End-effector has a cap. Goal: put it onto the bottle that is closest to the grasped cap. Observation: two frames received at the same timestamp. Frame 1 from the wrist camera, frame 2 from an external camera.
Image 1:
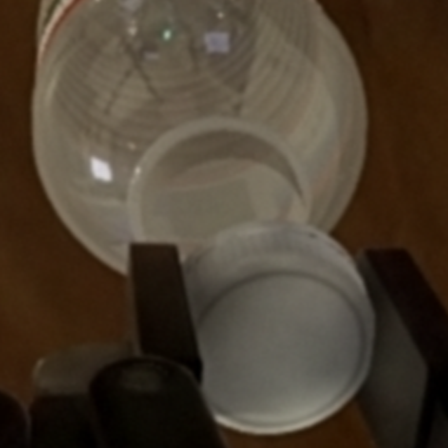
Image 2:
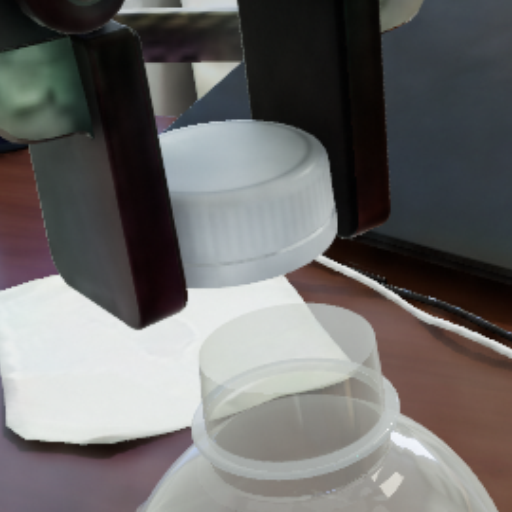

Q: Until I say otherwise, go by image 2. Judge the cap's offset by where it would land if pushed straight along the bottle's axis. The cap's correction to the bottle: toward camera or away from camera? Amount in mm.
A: Toward camera, 2 mm.

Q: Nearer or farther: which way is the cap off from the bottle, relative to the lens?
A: Farther

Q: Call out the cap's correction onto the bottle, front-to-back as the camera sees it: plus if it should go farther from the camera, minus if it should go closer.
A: -2 mm

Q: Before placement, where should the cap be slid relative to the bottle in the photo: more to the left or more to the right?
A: It should be slid more to the right.

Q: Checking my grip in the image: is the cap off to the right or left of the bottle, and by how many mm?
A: Left, 6 mm

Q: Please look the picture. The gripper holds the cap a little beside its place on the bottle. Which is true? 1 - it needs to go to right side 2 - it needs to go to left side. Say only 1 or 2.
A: 1
